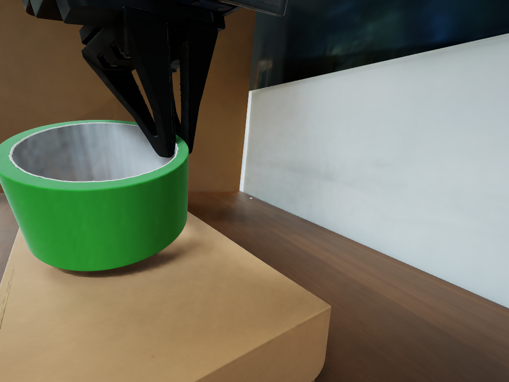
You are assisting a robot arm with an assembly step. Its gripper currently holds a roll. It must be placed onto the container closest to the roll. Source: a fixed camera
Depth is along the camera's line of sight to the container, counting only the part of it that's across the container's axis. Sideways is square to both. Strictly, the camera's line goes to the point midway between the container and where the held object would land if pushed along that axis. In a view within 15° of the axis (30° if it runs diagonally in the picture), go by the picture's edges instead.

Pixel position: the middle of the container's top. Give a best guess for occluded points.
(145,254)
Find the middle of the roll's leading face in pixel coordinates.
(115,216)
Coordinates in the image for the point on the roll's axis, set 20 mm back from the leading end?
(111,190)
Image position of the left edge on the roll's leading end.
(27,224)
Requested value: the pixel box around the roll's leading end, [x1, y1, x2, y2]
[26, 181, 187, 271]
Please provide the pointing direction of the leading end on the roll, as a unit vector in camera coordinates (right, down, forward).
[-0.16, 0.84, 0.52]
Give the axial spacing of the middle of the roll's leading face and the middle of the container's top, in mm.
22.7 mm
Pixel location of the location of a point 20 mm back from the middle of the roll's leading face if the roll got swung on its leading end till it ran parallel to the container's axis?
(116,186)
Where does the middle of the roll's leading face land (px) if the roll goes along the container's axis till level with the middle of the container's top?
(115,248)
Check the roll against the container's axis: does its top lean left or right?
Left
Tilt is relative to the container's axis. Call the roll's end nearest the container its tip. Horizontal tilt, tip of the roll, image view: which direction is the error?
Right
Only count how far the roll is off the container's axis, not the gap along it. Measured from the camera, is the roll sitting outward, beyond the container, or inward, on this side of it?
Outward
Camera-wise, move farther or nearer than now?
Nearer
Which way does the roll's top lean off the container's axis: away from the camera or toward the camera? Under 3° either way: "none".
Toward
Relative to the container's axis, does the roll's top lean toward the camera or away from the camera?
Toward
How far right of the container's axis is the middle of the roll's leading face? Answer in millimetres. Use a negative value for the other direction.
-18.2
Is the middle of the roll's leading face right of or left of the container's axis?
Left
